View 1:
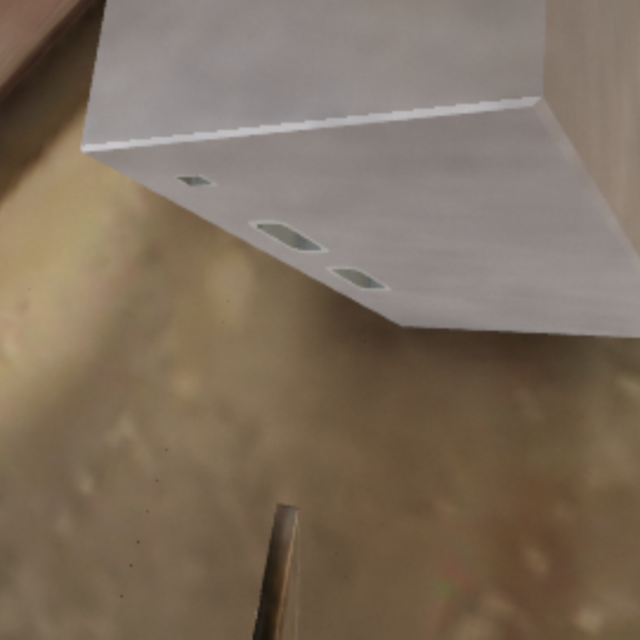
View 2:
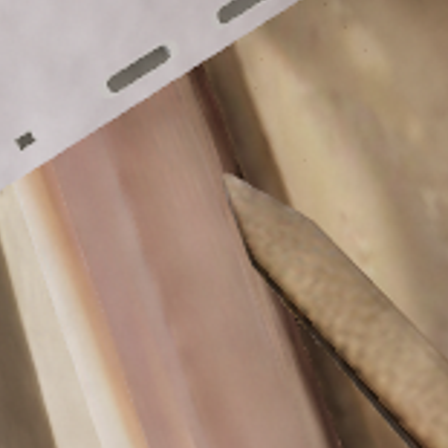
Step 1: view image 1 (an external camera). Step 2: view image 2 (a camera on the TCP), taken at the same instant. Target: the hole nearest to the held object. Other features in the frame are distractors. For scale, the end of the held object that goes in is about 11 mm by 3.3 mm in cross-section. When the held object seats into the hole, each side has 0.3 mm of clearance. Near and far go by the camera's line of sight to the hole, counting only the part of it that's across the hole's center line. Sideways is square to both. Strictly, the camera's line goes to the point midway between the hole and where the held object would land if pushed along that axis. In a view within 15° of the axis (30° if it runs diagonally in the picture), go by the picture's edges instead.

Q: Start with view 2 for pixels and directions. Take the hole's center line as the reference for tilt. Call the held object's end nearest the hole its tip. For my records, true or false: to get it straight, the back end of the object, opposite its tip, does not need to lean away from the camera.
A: True

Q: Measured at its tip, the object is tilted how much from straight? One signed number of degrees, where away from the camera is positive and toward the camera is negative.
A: -2.8°

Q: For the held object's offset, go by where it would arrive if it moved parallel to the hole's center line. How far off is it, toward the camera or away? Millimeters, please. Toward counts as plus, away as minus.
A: +4.2 mm

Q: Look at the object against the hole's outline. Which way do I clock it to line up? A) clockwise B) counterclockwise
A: B

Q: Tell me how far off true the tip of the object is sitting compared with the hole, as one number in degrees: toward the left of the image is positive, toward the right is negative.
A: 2.5°

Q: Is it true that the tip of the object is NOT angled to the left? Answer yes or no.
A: no
